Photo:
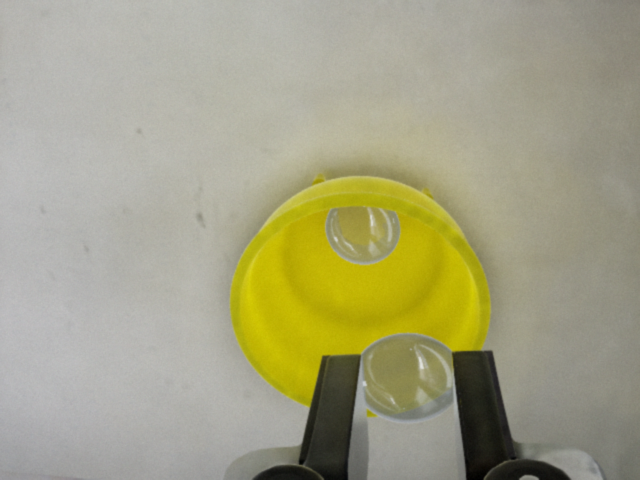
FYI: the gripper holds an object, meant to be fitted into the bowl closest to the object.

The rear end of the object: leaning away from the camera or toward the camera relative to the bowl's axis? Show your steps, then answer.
If it were straight, the object would be seen about 37° from end-on
It's seen about 43° from end-on
Its rear end leans 43 - 37 = 6° away from the camera, so its leading end points toward the camera
Answer: away

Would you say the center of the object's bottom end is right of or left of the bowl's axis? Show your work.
Leading end at (407, 366), bowl at (357, 316)
Gap along the axis ≈ 27.9 mm
Pushed straight in, it lands at (405, 289)
Its miss has a component of 46.6 px right
Scale that way ≈ 4.5 px/mm
Offset = 46.6 / 4.5 = 10.4 mm
Answer: right

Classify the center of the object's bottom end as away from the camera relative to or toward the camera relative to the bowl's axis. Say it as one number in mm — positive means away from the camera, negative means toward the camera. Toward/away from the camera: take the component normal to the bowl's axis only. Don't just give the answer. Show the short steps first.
Leading end at (407, 366), bowl at (357, 316)
Gap along the axis ≈ 27.9 mm
Pushed straight in, it lands at (405, 289)
Its miss has a component of 28.2 px toward the camera
Scale that way ≈ 3.81 px/mm
Offset = 28.2 / 3.81 = 7.4 mm
Answer: -7.4
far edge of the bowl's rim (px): (356, 411)
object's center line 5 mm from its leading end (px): (407, 385)
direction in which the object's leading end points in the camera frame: [0.08, -0.56, 0.83]
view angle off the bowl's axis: 33 deg
